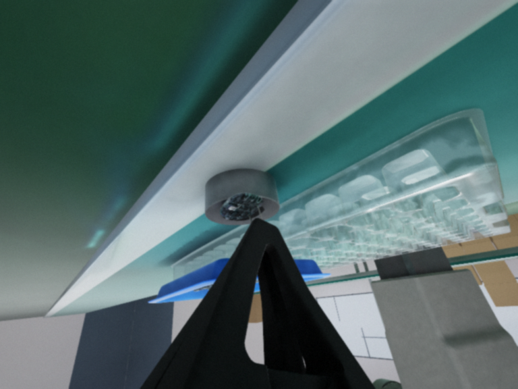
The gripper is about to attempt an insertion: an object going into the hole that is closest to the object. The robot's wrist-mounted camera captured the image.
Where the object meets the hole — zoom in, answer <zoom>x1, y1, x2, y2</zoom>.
<zoom>180, 140, 280, 240</zoom>
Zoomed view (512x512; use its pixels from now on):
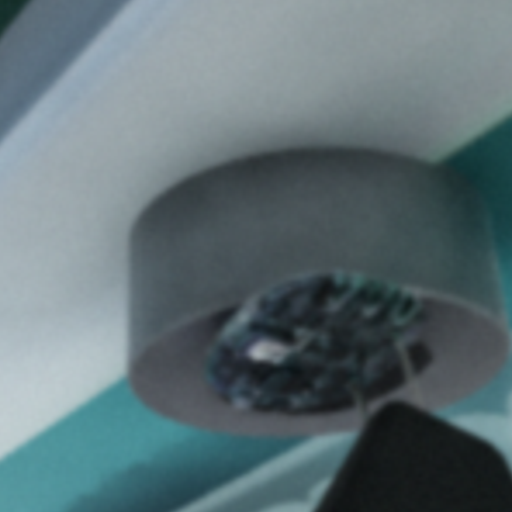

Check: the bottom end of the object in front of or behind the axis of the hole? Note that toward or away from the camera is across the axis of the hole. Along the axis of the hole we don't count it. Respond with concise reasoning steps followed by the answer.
Leading end at (313, 339), hole at (323, 375)
Gap along the axis ≈ 2.0 mm
Pushed straight in, it lands at (312, 322)
Its miss has a component of 53.2 px toward the viewer
Scale that way ≈ 3.47 px/mm
Offset = 53.2 / 3.47 = 15.3 mm
So: in front

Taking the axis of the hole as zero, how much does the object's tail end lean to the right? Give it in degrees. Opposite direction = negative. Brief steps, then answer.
Leading end at (313, 339)
10 mm back along its center line: (329, 422)
If it were straight, that would be at (321, 429)
The difference has a component of 8.5 px to the right
At about 9.91 px/mm, that's 8.5 / 9.91 = 0.9 mm
Its tail end leans asin(0.9 / 10) = 5° that way, so its leading end points to the left
So: +5

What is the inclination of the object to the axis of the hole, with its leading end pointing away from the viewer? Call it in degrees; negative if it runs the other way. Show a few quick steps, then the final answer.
Leading end at (313, 339)
10 mm back along its center line: (329, 422)
If it were straight, that would be at (321, 429)
The difference has a component of 4.7 px toward the viewer
At about 3.25 px/mm, that's 4.7 / 3.25 = 1.4 mm
Its tail end leans asin(1.4 / 10) = 8° that way, so its leading end points away from the viewer
So: +8
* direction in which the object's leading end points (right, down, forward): [-0.20, -0.80, 0.56]
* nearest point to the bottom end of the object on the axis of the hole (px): (324, 390)
